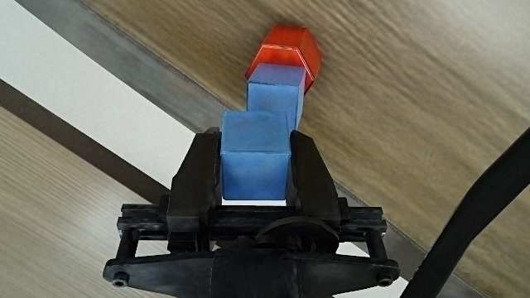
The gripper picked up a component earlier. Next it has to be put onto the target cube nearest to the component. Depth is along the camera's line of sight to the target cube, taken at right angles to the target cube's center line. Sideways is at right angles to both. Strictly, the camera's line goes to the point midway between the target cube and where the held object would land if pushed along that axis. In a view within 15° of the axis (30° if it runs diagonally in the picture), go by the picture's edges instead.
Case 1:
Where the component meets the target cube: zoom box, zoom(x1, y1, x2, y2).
zoom(180, 70, 340, 230)
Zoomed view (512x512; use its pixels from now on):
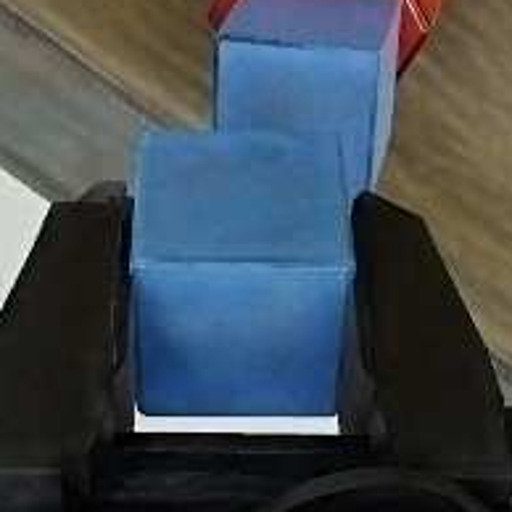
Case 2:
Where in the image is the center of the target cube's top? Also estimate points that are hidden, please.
(292, 125)
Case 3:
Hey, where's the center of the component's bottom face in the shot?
(238, 209)
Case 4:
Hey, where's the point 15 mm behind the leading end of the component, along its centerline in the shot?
(239, 275)
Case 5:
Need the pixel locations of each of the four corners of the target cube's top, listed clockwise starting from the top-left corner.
(211, 32), (382, 51), (369, 214), (210, 193)
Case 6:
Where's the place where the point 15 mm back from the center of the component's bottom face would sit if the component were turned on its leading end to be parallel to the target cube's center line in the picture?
(214, 260)
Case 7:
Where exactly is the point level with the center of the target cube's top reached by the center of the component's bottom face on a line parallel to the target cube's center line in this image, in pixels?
(275, 133)
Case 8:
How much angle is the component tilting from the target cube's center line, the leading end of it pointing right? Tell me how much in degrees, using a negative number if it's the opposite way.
-16
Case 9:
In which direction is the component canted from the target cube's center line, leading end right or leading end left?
Left
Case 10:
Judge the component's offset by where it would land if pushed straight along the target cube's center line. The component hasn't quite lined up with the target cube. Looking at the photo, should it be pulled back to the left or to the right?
It should be pulled back to the right.
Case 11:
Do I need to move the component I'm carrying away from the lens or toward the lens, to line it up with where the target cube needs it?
I need to move it toward the lens.
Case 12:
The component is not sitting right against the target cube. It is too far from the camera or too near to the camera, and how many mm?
Too far from the camera, by 2.7 mm.
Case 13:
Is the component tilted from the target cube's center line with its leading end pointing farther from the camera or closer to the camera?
Closer
